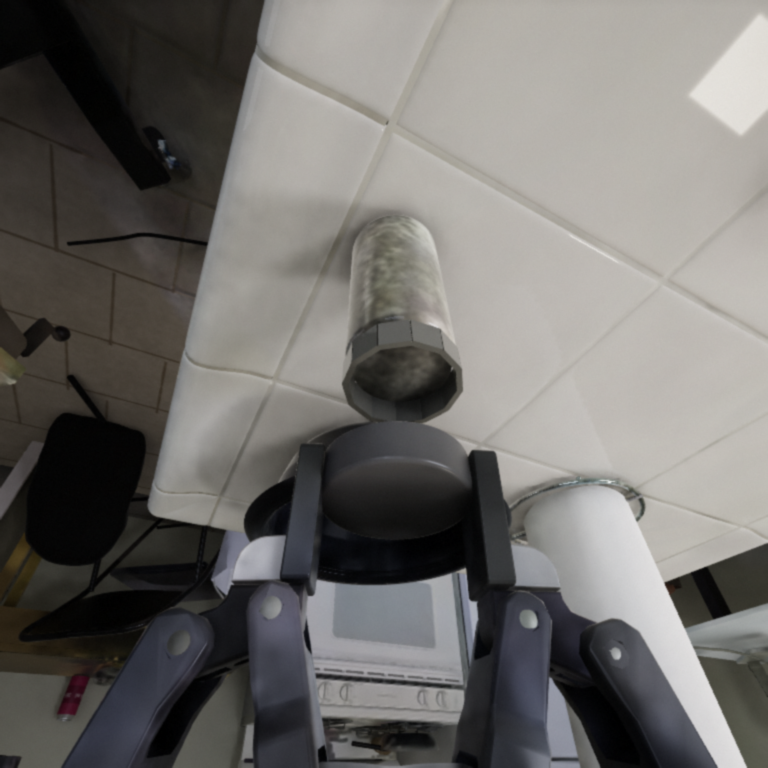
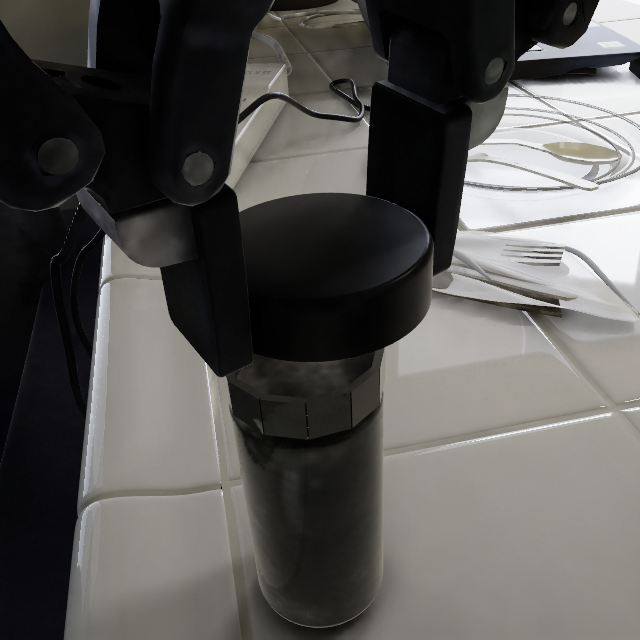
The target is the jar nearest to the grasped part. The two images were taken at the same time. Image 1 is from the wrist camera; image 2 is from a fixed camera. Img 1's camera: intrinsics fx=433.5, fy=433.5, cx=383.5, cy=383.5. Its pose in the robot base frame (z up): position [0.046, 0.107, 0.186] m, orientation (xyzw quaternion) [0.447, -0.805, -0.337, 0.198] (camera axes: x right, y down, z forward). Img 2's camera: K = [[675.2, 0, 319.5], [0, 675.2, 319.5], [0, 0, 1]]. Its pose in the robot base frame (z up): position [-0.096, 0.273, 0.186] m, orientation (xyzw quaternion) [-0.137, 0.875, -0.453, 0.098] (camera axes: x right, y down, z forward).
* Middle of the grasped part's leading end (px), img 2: (320, 295)
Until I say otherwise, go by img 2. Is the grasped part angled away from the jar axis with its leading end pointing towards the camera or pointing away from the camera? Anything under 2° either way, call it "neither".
neither
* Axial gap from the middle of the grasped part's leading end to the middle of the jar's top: 22.2 mm
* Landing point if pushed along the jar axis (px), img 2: (324, 378)
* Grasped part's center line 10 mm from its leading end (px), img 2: (316, 252)
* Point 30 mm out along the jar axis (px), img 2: (293, 235)
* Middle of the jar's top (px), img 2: (302, 348)
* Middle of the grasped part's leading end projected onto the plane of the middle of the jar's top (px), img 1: (392, 412)
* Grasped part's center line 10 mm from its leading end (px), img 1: (395, 496)
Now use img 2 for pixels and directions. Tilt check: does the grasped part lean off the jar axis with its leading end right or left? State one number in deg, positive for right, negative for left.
+1.3
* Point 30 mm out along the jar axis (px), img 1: (408, 466)
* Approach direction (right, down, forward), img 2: [0.05, 0.82, 0.57]
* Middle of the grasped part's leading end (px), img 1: (395, 467)
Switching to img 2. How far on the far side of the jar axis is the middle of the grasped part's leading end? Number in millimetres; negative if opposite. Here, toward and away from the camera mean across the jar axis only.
-11.8
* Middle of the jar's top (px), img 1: (403, 388)
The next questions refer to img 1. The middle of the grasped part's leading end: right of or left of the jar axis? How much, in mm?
Left, 3.9 mm
